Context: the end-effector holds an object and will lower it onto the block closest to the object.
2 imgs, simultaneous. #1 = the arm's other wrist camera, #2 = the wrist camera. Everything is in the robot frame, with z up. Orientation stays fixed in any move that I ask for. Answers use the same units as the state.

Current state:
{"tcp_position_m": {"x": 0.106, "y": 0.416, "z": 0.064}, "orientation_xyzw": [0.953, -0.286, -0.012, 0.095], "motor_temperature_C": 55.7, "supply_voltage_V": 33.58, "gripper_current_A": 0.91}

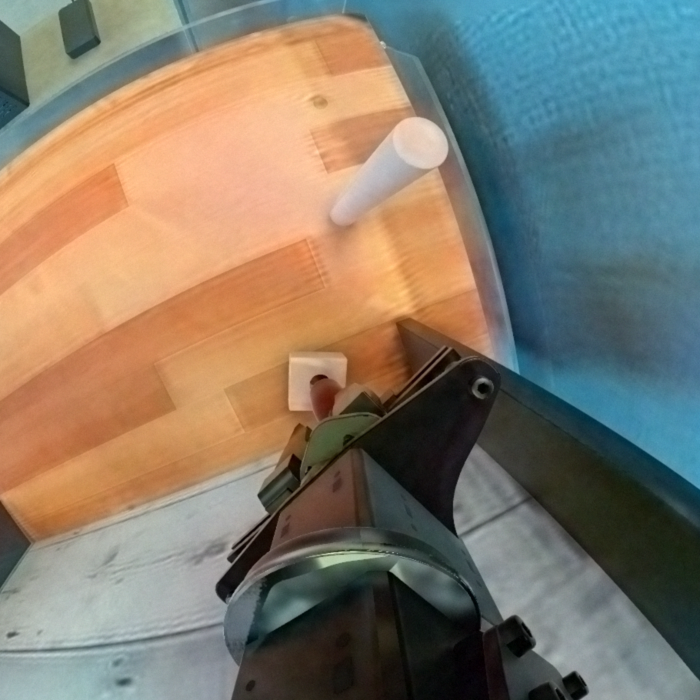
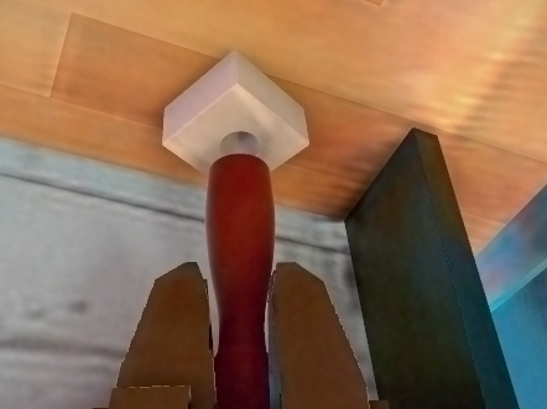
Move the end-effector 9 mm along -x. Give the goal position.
{"x": 0.097, "y": 0.416, "z": 0.064}
